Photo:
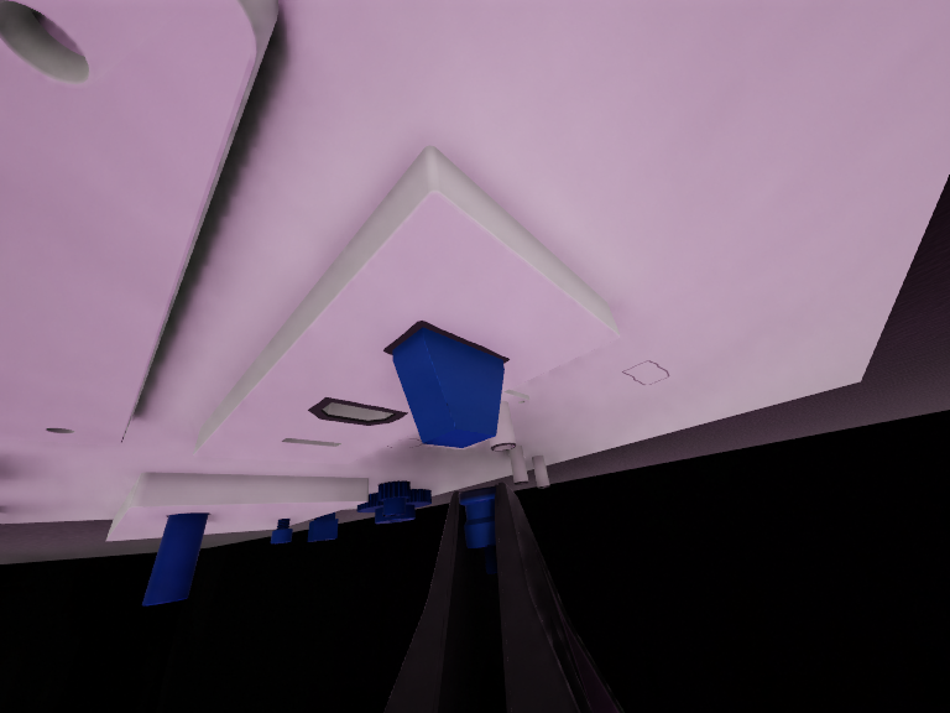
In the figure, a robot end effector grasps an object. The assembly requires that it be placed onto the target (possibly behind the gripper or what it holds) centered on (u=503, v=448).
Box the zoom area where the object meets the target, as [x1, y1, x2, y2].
[370, 420, 560, 610]
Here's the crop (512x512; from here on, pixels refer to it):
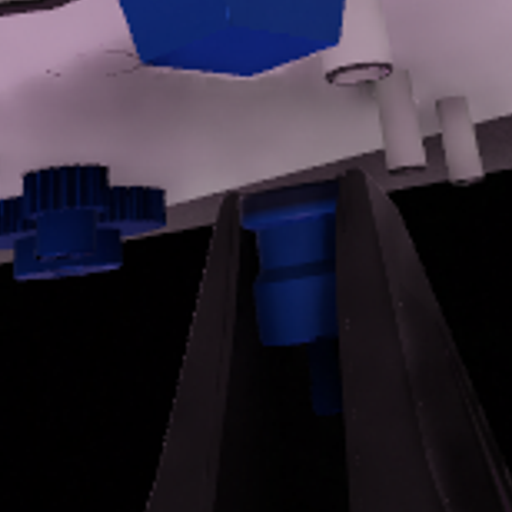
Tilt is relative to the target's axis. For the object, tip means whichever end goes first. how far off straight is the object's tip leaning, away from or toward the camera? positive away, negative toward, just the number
-3.5°
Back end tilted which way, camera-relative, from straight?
Away from the camera.
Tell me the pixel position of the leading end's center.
[297, 187]
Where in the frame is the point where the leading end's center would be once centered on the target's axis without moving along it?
[376, 177]
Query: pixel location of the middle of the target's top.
[359, 76]
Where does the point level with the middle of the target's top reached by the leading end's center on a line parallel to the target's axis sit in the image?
[284, 85]
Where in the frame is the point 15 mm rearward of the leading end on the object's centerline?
[319, 338]
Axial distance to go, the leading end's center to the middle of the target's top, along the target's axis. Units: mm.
11.5 mm
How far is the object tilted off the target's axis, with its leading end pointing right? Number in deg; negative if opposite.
-1.5
